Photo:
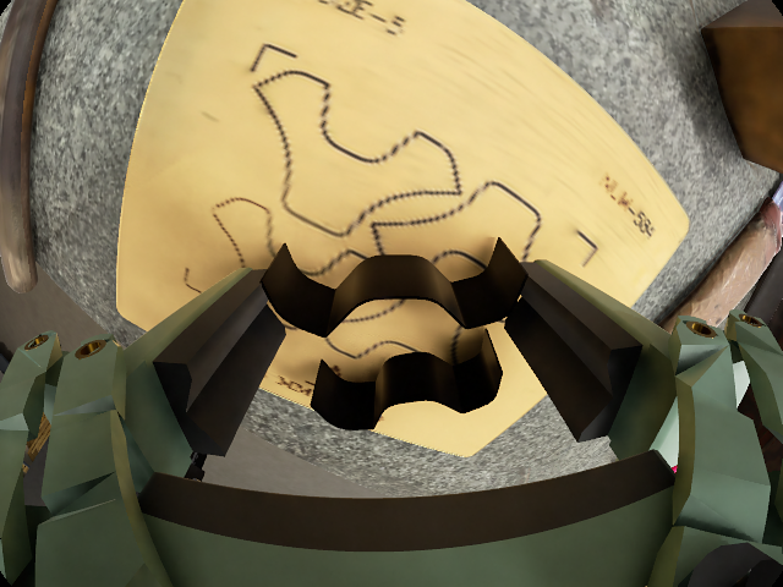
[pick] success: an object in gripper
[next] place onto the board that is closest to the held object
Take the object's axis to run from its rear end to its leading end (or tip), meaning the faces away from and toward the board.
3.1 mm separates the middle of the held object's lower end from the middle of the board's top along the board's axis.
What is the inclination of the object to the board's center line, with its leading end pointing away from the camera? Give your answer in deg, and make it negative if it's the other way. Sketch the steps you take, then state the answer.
If it were straight, the object would be seen about 26° from end-on
It's seen about 27° from end-on
Its rear end leans 27 - 26 = 1° away from the camera, so its leading end points toward the camera
Answer: -1
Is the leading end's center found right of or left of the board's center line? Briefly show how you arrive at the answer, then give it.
Leading end at [393, 264], board at [385, 263]
Gap along the axis ≈ 3.1 mm
Pushed straight on, it lands at [393, 260]
Its miss has a component of 7.8 px right
Scale that way ≈ 3.09 px/mm
Offset = 7.8 / 3.09 = 2.5 mm
Answer: right
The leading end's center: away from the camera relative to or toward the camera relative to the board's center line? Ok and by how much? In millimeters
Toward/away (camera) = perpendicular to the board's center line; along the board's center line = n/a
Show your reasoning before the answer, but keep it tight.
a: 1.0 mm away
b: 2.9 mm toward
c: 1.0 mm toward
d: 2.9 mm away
Leading end at [393, 264], board at [385, 263]
Gap along the axis ≈ 3.1 mm
Pushed straight on, it lands at [393, 260]
Its miss has a component of 2.9 px toward the camera
Scale that way ≈ 2.78 px/mm
Offset = 2.9 / 2.78 = 1.0 mm
Answer: c
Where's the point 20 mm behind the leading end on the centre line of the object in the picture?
[395, 299]
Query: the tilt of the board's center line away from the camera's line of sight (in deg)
26 degrees
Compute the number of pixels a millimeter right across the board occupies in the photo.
3.1
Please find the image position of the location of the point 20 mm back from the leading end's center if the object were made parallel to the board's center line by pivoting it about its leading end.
[393, 297]
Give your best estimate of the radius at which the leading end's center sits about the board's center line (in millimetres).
2.7 mm
